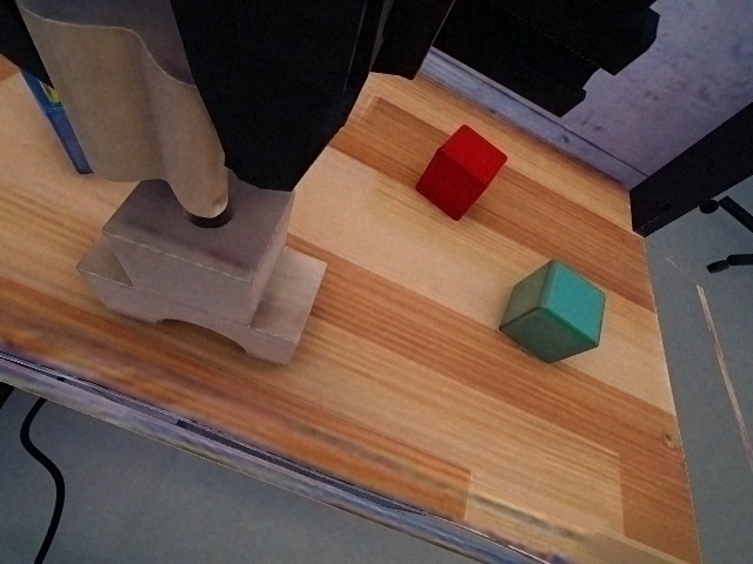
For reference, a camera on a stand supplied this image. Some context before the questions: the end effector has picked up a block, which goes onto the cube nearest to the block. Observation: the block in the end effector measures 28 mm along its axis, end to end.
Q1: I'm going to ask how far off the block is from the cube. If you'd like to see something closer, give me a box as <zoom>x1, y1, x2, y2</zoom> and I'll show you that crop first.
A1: <zoom>0, 0, 390, 390</zoom>
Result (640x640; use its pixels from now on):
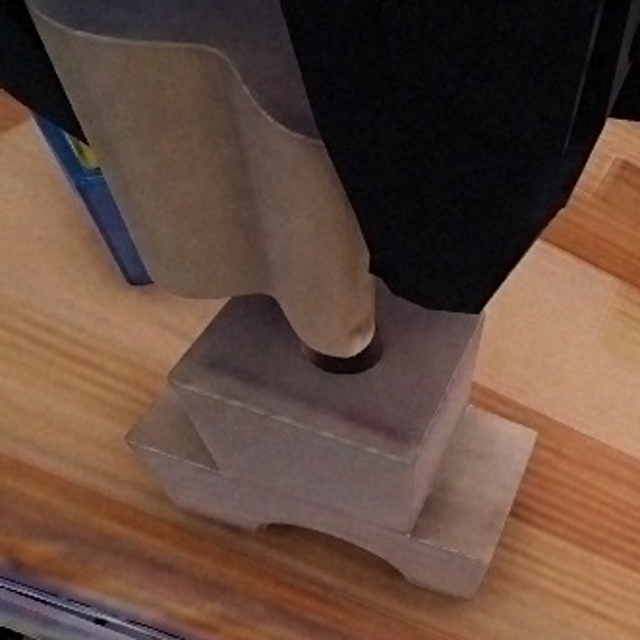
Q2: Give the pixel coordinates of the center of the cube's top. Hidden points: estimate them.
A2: [345, 336]
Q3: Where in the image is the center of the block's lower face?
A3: [301, 255]
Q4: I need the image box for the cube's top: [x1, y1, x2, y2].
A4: [158, 224, 489, 465]
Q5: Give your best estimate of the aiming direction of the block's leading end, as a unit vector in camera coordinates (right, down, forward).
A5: [-0.35, 0.44, 0.83]
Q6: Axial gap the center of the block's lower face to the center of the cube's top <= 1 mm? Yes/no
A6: No
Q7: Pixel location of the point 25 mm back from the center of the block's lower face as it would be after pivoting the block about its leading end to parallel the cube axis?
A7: [264, 40]
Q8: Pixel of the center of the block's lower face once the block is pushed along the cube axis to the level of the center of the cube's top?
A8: [310, 309]
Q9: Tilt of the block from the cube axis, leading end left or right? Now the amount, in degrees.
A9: Left, 1 degree
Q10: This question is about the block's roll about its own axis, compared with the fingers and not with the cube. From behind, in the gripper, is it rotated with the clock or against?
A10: against
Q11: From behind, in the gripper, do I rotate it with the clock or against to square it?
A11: with
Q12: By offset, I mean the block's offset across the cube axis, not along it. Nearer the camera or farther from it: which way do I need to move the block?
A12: Nearer the camera.
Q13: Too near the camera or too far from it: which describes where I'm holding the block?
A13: Too far from it.
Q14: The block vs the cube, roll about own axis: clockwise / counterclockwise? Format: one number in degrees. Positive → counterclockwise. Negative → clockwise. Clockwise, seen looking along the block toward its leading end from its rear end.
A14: 0
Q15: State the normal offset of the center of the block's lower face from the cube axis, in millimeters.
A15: 6.1 mm
